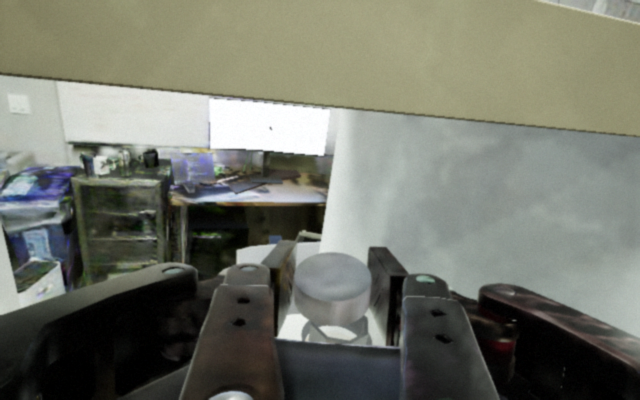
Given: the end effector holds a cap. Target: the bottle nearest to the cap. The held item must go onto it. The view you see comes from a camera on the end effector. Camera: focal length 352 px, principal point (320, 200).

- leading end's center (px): (331, 298)
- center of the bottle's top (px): (339, 320)
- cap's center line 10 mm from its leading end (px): (332, 276)
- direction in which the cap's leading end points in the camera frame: [-0.01, 0.90, 0.44]
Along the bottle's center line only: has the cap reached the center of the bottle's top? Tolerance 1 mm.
no
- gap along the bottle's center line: 7.9 mm
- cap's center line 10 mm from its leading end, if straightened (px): (335, 275)
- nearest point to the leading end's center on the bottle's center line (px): (343, 303)
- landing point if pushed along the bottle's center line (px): (329, 315)
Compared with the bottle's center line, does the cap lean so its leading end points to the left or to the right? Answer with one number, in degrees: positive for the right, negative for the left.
6
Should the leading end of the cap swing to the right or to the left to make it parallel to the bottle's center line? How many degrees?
6 degrees left
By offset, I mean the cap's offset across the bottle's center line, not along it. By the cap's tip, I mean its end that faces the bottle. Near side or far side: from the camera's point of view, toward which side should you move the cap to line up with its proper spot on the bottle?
Near side
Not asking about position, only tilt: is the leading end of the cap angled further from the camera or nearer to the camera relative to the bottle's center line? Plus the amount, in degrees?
6 degrees further
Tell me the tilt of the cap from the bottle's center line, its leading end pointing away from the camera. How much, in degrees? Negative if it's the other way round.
6
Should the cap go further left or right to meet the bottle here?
right
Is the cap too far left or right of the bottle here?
left
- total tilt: 8 degrees
